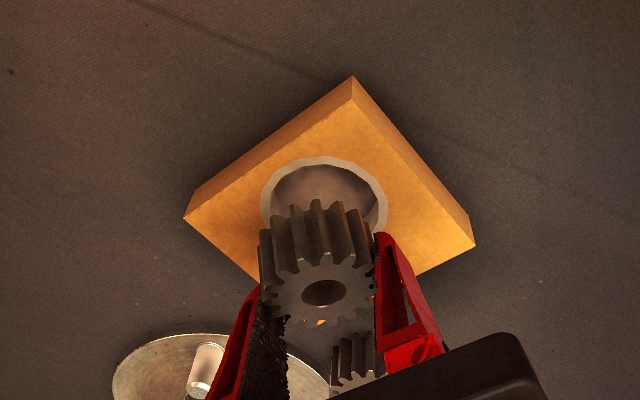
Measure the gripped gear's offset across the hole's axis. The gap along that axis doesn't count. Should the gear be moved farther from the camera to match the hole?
No

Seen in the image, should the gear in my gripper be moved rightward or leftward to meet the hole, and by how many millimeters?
Rightward, 2.5 mm

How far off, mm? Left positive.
2.5 mm

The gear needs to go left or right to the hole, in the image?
Right

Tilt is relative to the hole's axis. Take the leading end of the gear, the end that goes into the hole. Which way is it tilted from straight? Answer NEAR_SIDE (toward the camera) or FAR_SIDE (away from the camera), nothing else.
NEAR_SIDE

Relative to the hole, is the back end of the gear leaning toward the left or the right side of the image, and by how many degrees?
Toward the right side, 13 degrees
